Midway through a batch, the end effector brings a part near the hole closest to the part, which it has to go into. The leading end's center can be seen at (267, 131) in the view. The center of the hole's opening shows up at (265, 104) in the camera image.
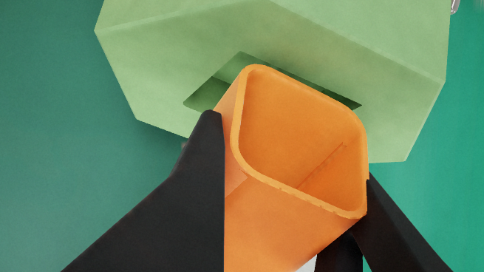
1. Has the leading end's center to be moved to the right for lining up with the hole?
No
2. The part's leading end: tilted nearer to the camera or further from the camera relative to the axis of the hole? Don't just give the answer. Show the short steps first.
If it were straight, the part would be seen about 66° from end-on
It's seen about 44° from end-on
Its tail end leans 66 - 44 = 22° nearer to the camera, so its leading end points further from the camera
=> Further
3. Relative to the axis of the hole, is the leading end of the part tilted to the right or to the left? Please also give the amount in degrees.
Left, 4 deg
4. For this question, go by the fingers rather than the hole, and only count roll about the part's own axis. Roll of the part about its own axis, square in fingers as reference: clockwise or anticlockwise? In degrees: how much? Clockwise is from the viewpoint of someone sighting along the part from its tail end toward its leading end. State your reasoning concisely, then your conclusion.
Across its leading end, its midline runs from (218, 108) to (313, 152)
Square in the fingers, that would run from (216, 112) to (315, 150)
So it's rolled about 5° clockwise
=> Clockwise, 5 deg
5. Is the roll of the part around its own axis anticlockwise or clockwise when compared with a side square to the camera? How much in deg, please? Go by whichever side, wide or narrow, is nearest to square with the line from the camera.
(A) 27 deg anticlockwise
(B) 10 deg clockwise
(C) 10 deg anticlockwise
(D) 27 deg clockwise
D
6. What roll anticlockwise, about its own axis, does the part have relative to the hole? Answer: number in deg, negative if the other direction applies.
1
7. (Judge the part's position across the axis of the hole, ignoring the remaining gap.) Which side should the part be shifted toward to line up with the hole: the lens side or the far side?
the far side
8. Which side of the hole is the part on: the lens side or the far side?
the lens side
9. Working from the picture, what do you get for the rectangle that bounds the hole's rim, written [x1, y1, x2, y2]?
[179, 50, 363, 145]
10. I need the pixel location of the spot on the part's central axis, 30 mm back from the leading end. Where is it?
(257, 234)
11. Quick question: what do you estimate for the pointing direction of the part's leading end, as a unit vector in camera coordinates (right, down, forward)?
[0.07, -0.70, 0.71]
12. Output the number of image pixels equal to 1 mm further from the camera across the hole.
1.8
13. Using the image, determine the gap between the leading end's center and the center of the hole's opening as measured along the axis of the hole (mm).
10.1 mm
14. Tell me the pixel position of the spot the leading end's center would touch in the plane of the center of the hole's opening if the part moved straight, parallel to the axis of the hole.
(274, 94)
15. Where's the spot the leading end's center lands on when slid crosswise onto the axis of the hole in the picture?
(258, 140)
